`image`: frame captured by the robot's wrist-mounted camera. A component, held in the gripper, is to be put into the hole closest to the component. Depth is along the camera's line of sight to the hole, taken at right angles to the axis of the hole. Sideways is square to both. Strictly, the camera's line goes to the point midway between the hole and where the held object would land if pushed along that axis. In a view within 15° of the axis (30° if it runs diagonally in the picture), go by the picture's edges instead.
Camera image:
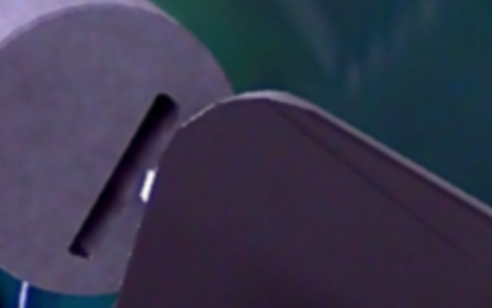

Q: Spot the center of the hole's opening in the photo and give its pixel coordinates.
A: (122, 183)

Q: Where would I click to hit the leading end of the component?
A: (150, 183)

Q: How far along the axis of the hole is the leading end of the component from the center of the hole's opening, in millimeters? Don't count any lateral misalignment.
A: 10.3 mm

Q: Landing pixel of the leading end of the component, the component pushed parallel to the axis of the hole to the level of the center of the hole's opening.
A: (138, 169)

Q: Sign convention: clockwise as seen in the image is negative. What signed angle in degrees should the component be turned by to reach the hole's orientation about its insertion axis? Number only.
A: -15

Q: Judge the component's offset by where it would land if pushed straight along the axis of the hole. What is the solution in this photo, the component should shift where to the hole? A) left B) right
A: A

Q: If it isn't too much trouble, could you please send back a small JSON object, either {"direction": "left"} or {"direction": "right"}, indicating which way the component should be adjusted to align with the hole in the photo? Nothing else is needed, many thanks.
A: {"direction": "left"}

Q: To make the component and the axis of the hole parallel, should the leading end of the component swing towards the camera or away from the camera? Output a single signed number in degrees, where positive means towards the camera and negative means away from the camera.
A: 1
